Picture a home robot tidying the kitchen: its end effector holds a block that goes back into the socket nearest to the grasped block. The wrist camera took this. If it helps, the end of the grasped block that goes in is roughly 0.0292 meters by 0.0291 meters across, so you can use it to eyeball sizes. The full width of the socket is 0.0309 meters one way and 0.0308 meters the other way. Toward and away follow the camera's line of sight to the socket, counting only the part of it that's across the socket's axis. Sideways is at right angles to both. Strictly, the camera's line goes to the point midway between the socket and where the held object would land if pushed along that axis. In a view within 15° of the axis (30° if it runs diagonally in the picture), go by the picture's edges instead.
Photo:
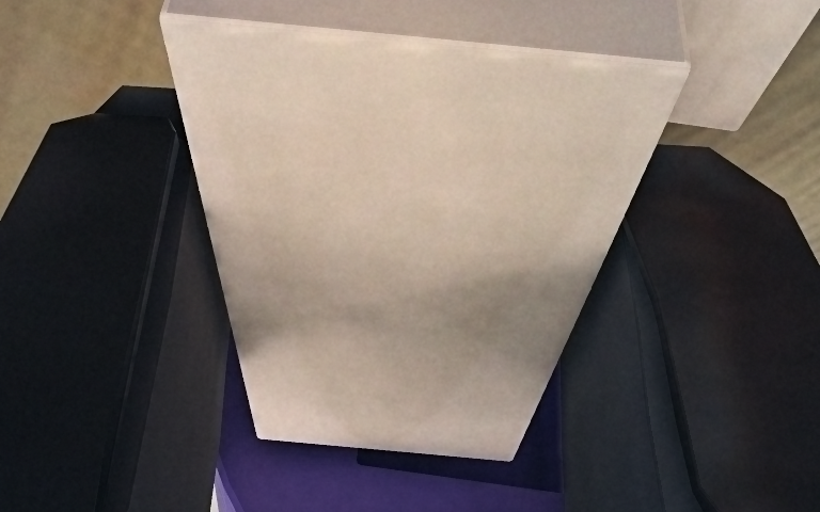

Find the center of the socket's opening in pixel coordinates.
(490, 365)
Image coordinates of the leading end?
(395, 338)
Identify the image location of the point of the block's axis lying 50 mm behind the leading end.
(425, 25)
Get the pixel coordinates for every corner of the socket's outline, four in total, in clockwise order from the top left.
(384, 246), (604, 281), (611, 500), (355, 464)
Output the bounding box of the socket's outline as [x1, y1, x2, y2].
[355, 246, 611, 500]
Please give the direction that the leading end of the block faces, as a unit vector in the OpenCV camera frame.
[-0.06, 0.54, 0.84]
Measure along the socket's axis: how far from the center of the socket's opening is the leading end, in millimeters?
4.4 mm
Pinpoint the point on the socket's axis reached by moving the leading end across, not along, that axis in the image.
(498, 349)
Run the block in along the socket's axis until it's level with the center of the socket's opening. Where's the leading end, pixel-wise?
(390, 353)
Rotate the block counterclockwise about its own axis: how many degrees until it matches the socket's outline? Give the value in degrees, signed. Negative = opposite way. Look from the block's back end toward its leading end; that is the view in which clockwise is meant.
-1
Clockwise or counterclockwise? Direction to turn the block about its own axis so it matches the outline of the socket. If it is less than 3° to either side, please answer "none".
none
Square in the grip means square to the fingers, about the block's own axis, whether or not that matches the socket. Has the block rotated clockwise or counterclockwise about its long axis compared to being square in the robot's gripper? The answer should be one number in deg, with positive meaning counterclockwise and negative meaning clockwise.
-3
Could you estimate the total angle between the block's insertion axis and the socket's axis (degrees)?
5°
